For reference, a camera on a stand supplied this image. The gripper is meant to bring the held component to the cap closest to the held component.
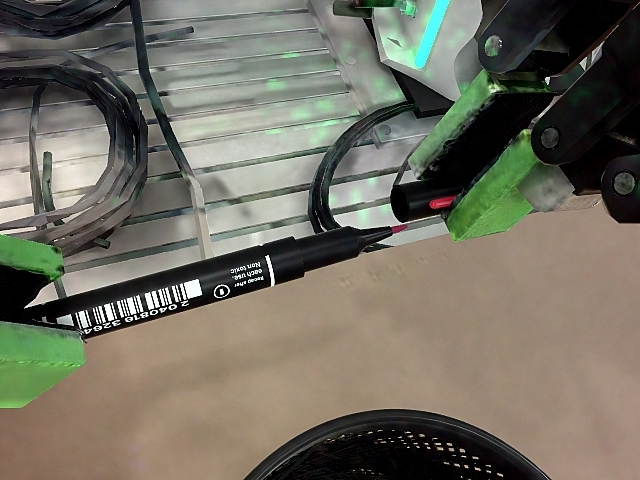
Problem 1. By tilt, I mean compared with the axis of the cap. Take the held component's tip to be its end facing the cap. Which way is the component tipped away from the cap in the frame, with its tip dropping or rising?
rising

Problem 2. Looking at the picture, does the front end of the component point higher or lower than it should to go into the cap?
higher

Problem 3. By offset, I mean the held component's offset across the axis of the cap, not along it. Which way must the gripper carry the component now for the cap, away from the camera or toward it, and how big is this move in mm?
Away from the camera, 7 mm.

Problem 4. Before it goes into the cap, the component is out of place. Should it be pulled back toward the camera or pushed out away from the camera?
Pushed out

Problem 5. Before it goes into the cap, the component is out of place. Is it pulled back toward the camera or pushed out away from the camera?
Pulled back

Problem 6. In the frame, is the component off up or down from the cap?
down

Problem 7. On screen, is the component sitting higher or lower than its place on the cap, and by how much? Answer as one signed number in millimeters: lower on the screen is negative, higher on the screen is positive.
-6 mm

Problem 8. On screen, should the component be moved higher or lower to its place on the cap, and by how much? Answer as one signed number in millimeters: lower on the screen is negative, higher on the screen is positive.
+6 mm

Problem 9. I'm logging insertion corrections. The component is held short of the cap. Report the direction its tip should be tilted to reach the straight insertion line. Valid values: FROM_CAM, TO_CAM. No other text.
FROM_CAM

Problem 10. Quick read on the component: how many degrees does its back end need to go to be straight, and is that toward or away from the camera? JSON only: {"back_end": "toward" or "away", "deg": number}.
{"back_end": "toward", "deg": 5}
